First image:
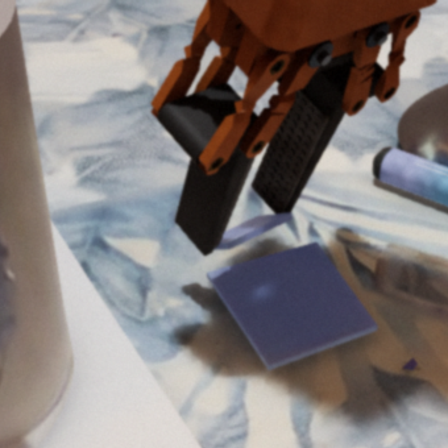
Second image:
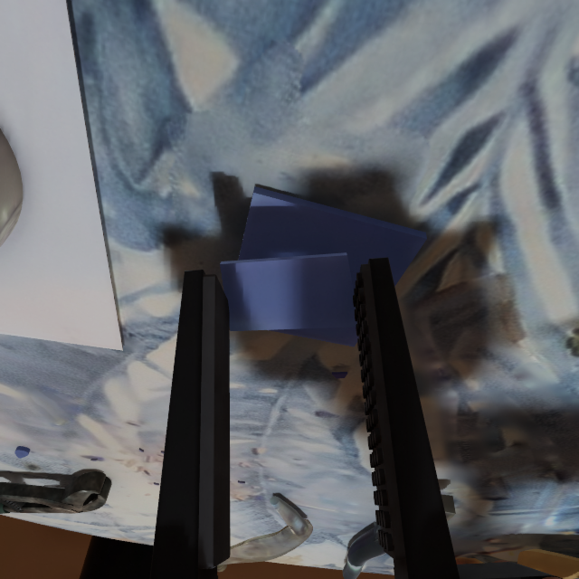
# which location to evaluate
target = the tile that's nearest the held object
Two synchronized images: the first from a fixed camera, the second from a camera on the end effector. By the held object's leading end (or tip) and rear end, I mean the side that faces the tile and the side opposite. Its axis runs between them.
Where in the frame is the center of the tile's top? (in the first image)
[292, 297]
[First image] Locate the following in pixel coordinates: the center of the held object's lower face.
[247, 234]
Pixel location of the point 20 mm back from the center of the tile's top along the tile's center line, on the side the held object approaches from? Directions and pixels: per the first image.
[293, 263]
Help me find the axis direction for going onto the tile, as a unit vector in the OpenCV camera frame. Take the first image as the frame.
[-0.05, 0.75, 0.66]
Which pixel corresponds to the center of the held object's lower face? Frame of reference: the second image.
[291, 292]
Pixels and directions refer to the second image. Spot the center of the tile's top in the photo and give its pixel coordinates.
[314, 282]
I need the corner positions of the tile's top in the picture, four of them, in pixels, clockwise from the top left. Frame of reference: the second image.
[252, 192], [430, 233], [359, 348], [222, 321]
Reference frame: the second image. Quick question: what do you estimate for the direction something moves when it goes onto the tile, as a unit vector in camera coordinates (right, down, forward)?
[0.06, -0.74, 0.67]
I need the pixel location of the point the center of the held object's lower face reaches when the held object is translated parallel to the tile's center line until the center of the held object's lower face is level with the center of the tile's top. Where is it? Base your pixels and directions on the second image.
[295, 232]
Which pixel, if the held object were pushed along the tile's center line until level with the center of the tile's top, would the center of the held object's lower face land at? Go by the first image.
[248, 277]
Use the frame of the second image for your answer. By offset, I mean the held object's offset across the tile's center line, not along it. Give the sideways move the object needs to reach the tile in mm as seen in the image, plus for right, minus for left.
+7 mm
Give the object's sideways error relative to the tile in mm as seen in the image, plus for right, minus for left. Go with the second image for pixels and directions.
-7 mm
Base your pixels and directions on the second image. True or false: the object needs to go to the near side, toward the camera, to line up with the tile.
False
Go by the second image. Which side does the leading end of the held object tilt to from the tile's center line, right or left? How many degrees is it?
2 degrees left
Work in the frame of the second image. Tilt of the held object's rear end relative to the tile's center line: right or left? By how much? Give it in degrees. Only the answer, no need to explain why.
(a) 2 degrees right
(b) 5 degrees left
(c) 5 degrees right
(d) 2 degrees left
a
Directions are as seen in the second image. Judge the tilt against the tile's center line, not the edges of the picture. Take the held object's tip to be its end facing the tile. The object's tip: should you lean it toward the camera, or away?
toward
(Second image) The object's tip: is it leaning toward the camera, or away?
away
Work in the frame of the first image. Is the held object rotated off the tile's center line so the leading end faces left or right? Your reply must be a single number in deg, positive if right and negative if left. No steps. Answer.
+17
